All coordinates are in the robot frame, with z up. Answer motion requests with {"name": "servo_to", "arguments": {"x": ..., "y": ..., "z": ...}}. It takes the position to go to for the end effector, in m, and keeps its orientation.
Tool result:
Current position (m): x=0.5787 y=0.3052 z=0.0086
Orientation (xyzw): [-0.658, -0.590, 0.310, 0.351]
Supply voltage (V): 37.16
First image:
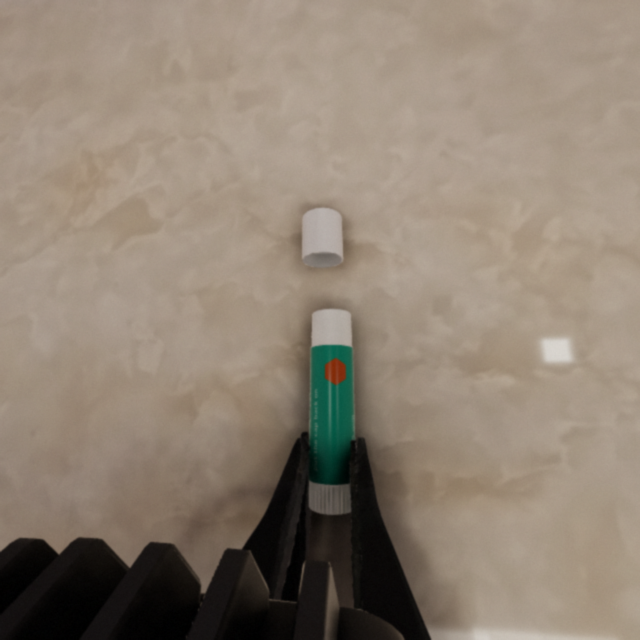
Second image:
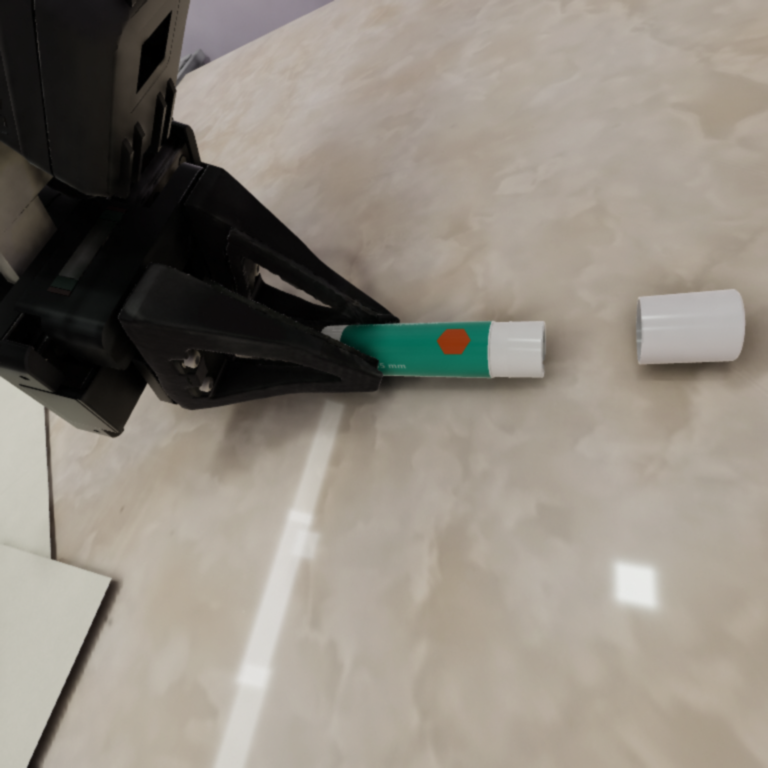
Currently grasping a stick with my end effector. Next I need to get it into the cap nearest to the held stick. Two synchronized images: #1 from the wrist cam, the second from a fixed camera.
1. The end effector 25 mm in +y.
{"name": "servo_to", "arguments": {"x": 0.5787, "y": 0.3302, "z": 0.0086}}

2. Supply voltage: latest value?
37.16 V
